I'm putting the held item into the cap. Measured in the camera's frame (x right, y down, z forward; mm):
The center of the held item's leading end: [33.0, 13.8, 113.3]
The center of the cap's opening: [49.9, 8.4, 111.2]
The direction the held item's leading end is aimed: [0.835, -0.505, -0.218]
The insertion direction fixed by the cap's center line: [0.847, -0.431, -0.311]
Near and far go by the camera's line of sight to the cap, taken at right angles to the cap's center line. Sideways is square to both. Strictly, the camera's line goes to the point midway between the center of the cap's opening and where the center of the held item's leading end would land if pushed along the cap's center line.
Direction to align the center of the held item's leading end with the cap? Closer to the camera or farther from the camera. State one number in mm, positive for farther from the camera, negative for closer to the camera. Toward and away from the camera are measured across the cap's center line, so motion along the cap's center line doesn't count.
+4

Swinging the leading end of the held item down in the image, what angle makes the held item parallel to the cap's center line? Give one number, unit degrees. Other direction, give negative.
+5.3

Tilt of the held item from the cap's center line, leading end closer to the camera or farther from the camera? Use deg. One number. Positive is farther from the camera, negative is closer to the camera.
+4.3

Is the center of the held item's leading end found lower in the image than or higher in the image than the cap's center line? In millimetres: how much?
Higher, 2 mm
